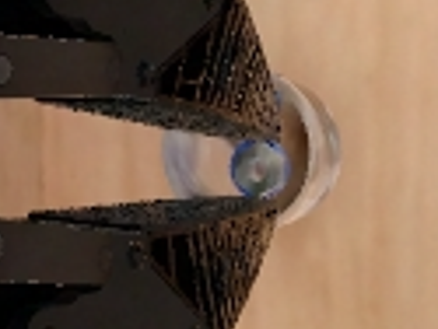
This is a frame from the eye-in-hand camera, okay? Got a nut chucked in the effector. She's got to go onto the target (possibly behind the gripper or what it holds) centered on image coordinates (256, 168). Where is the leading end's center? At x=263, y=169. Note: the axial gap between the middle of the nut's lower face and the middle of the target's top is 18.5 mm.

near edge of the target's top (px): x=285, y=169
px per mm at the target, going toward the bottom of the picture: 3.8
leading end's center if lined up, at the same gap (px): x=231, y=167
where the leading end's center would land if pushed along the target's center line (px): x=286, y=170
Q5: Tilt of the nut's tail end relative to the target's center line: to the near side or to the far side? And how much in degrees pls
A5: Can't tell exactly from this view: probably between 13° to the near side and 33° to the far side. A closer look or another angle would help.
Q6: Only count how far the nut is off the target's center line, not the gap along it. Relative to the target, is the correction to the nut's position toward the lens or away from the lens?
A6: Away from the lens
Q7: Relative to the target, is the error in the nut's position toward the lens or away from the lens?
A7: Toward the lens
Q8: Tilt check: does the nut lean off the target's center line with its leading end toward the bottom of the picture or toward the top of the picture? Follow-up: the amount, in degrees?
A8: Can't tell exactly from this view: somewhere between 9° up and 34° down. I'd look again from closer, or from another side.
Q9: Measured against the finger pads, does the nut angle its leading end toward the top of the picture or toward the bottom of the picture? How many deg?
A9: Unclear from this view: probably between 25° up and 14° down. A closer look or another angle would help.
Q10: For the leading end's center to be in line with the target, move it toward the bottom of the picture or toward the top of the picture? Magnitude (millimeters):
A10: up, 0.3 mm
